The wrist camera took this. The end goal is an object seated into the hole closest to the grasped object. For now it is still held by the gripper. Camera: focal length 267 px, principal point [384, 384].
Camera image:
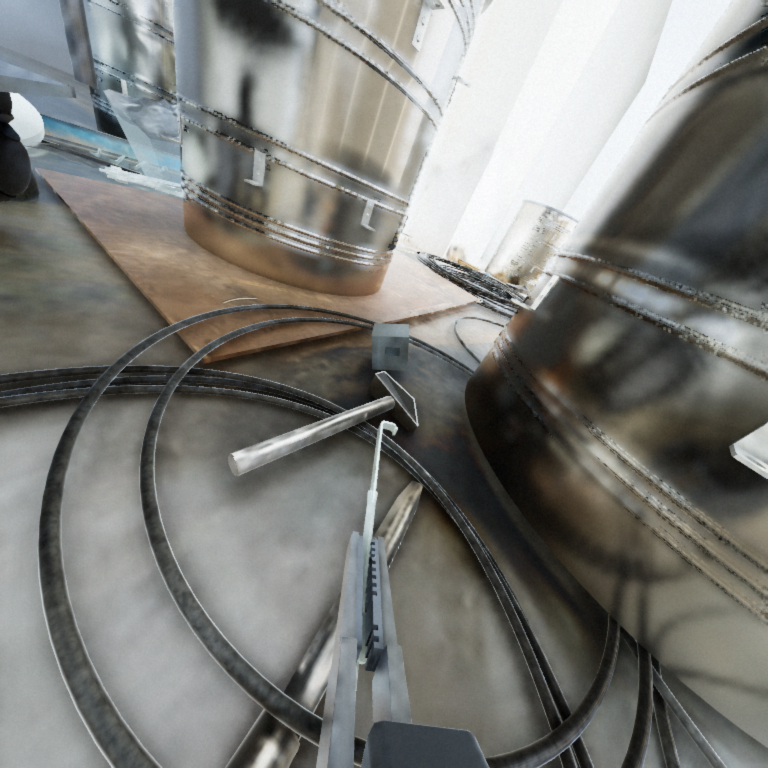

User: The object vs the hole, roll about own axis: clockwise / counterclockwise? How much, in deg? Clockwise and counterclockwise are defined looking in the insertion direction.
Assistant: Clockwise, 18°
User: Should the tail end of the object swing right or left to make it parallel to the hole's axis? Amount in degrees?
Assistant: Right, 1°
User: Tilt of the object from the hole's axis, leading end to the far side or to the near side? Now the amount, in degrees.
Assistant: Near side, 4°
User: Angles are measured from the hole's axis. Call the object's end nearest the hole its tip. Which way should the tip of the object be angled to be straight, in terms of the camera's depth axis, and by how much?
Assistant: Away from the camera, 4°
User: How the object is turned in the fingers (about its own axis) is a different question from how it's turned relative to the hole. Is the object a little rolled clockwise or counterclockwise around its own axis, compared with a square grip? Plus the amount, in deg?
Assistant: Clockwise, 1°
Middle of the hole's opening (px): [392, 351]
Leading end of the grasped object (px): [388, 424]
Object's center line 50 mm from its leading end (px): [383, 477]
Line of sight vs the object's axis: 47°
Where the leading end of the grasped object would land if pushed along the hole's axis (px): [392, 350]
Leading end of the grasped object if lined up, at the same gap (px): [387, 426]
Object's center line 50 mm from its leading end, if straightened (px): [384, 474]
